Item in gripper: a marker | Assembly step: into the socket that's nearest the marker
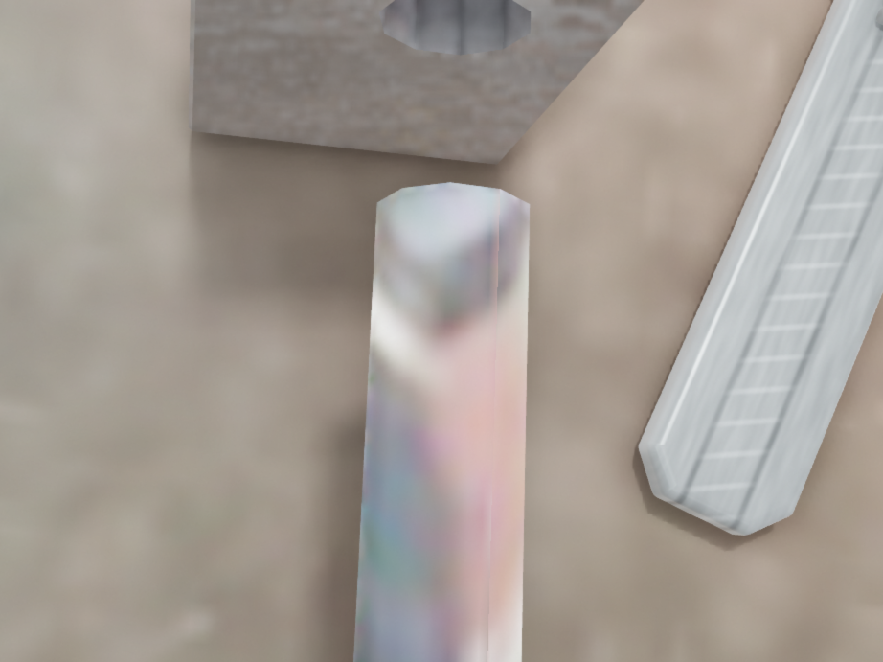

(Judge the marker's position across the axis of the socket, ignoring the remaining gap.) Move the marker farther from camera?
Yes

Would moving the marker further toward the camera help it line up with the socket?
No

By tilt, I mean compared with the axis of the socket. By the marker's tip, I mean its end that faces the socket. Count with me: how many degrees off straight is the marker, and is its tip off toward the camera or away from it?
5 degrees, away from the camera.

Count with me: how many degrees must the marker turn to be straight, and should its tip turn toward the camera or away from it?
5 degrees, toward the camera.
